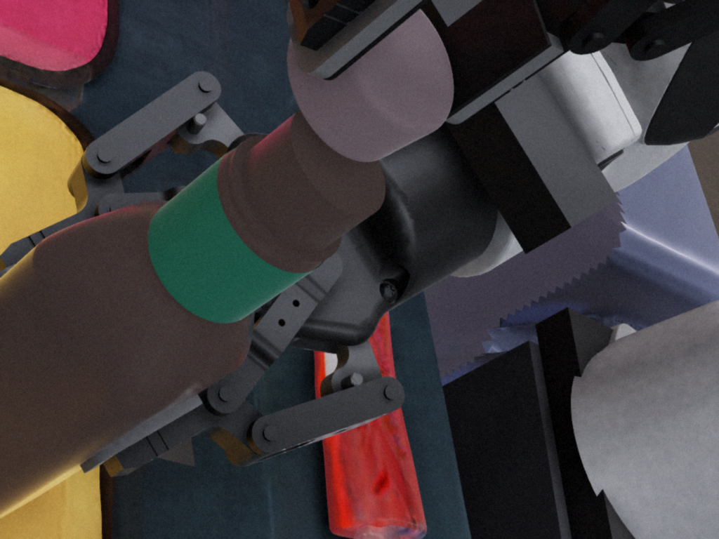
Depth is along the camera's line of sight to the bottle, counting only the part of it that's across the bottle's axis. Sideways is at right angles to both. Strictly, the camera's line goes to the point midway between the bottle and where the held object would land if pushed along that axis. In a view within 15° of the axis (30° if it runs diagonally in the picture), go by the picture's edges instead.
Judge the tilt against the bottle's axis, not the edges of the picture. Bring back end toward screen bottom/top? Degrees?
Toward screen top, 8°

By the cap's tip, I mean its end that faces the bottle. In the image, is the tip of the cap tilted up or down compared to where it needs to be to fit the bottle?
up

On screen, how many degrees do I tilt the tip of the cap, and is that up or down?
8°, down

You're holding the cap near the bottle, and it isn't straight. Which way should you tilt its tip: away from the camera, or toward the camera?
toward

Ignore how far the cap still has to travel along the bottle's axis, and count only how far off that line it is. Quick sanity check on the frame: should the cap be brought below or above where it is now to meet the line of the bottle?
Below

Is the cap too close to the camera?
No.

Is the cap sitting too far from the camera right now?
Yes
